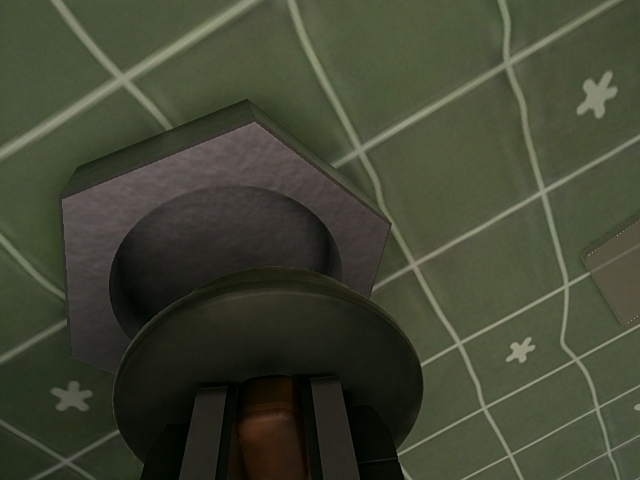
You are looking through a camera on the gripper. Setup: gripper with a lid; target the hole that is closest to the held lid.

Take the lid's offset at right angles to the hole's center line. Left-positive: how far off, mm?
-7.0 mm

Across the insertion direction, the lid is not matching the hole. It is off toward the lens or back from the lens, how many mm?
Back from the lens, 0.9 mm.

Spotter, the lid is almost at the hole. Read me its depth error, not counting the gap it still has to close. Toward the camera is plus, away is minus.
-0.9 mm

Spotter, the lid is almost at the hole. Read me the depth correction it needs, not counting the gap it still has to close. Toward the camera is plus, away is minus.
+0.9 mm

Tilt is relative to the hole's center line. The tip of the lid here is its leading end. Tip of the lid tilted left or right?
Right

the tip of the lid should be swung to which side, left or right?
left

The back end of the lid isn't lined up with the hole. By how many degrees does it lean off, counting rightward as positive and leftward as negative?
-7°
